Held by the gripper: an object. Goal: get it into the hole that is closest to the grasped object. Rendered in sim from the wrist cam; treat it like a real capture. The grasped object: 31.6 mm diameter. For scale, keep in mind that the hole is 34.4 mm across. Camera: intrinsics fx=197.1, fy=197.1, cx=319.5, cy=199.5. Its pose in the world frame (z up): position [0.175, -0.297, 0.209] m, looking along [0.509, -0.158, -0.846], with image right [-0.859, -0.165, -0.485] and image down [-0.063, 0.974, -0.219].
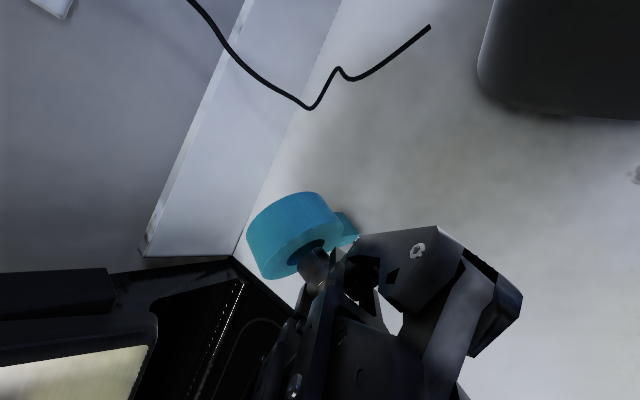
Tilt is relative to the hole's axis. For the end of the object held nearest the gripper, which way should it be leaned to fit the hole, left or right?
left
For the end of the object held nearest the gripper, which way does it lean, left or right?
right
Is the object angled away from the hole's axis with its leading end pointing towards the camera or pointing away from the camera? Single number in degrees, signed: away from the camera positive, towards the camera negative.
+4
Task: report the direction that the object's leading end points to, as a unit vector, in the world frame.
[0.84, -0.54, 0.00]
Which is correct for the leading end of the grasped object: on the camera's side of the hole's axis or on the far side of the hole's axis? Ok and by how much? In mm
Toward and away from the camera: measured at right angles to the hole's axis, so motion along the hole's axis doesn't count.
Can't tell exactly from this view: probably between 4.0 mm to the camera's side and 6.0 mm to the far side. I'd look again from closer, or from another side.
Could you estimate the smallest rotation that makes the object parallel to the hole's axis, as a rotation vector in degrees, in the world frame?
[0, 0, -9]
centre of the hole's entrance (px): (306, 252)
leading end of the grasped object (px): (309, 258)
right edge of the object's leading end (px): (322, 247)
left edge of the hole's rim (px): (287, 265)
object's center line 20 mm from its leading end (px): (325, 278)
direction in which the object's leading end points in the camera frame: [-0.63, -0.58, 0.51]
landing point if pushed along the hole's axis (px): (306, 252)
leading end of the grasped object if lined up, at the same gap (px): (309, 258)
